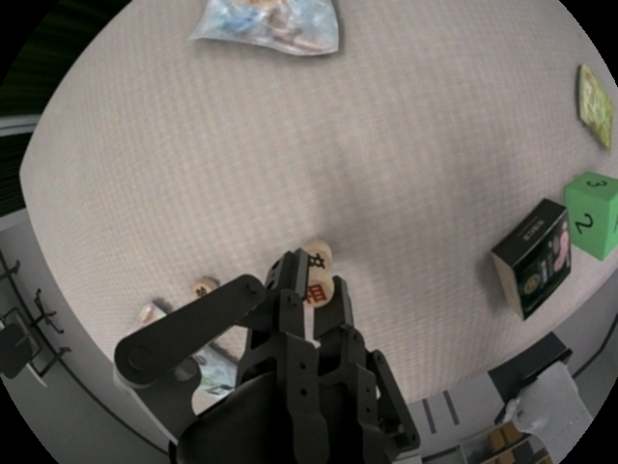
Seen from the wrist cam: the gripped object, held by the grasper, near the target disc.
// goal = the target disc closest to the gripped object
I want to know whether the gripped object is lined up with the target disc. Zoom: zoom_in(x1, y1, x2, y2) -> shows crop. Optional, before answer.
zoom_in(280, 220, 380, 320)
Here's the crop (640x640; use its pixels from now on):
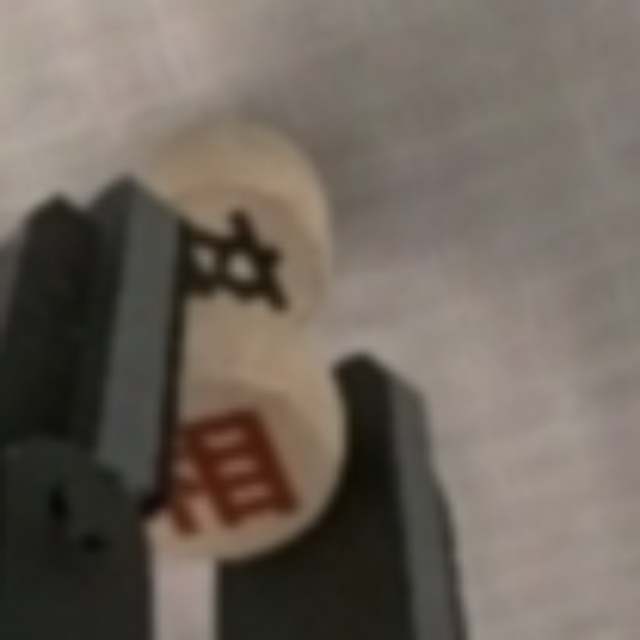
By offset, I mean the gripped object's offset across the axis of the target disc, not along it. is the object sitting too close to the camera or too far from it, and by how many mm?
too close to the camera, 4.4 mm
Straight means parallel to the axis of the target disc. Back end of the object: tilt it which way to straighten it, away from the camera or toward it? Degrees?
Toward the camera, 10°
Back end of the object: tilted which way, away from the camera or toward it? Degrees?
Away from the camera, 10°
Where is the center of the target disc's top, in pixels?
[222, 275]
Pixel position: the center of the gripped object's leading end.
[206, 392]
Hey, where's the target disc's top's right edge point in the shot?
[327, 284]
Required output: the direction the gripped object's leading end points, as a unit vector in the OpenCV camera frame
[0.05, -0.49, 0.87]
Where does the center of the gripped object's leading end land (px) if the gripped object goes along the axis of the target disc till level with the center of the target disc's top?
[220, 239]
